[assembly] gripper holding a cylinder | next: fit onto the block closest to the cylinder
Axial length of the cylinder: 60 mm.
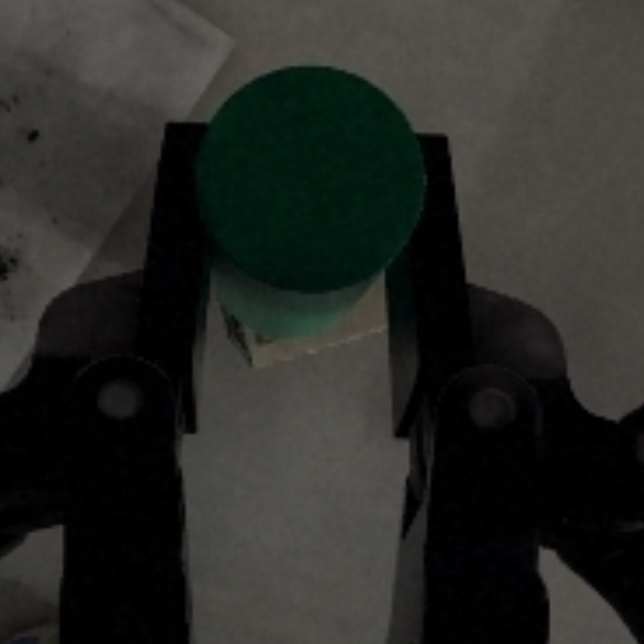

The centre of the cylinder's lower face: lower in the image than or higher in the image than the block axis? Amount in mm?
Higher, 3.4 mm
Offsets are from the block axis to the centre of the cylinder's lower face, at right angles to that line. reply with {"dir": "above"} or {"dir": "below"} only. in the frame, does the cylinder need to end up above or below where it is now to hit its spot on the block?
{"dir": "below"}
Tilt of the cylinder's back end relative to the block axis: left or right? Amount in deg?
Left, 9°
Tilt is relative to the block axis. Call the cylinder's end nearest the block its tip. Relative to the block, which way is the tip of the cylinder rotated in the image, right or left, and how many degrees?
Right, 9 degrees
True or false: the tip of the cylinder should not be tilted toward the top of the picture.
False
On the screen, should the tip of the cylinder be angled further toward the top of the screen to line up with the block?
Yes
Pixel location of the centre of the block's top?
(310, 273)
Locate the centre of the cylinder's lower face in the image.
(288, 259)
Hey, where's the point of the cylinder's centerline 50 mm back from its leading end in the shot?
(307, 200)
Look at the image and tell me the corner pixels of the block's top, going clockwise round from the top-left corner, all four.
(211, 218), (366, 174), (406, 323), (253, 371)
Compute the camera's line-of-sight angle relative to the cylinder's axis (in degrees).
9°
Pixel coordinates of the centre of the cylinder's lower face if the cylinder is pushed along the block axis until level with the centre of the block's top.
(282, 255)
